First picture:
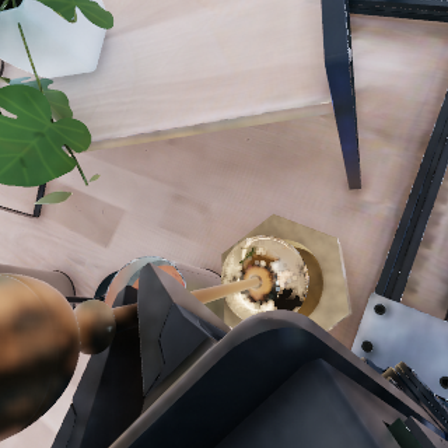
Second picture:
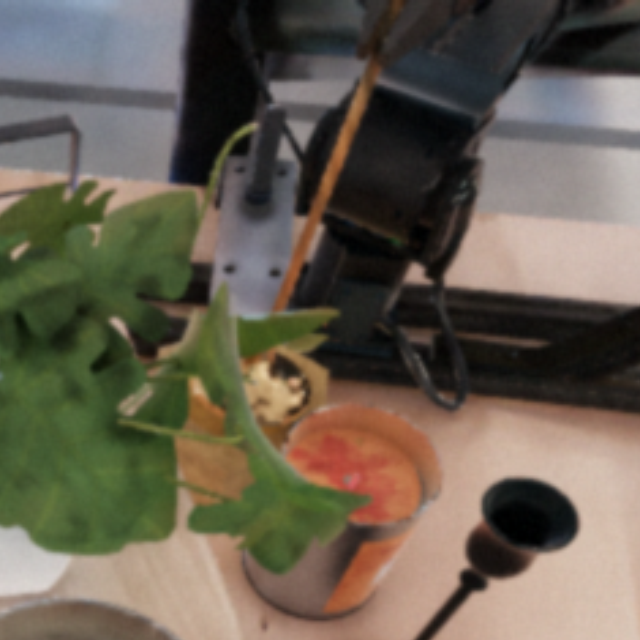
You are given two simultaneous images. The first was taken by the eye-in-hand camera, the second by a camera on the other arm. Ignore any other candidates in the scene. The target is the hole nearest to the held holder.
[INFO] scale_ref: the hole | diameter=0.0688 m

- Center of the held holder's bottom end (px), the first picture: (264, 279)
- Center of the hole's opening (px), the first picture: (279, 281)
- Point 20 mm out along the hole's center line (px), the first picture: (273, 279)
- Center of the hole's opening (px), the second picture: (237, 393)
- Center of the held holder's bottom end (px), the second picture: (248, 386)
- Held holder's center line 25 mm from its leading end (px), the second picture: (263, 348)
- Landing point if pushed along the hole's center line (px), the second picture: (242, 405)
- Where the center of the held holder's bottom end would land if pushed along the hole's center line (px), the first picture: (269, 281)

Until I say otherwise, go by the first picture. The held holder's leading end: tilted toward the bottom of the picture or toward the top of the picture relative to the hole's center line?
Up

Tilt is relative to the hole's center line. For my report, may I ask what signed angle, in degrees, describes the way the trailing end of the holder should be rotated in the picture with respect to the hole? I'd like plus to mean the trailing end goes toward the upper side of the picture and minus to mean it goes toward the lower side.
+6°

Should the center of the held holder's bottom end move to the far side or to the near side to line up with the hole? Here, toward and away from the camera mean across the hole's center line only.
Near side

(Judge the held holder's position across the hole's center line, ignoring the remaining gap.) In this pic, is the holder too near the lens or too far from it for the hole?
Too far

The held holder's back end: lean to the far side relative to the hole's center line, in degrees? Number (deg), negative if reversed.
-8

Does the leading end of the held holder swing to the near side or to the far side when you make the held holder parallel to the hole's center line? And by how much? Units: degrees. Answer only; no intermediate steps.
8 degrees to the near side

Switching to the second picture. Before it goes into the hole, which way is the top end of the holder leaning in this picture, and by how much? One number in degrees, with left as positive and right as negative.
-4°

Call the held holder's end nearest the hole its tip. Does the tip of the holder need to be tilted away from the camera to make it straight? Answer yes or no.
yes
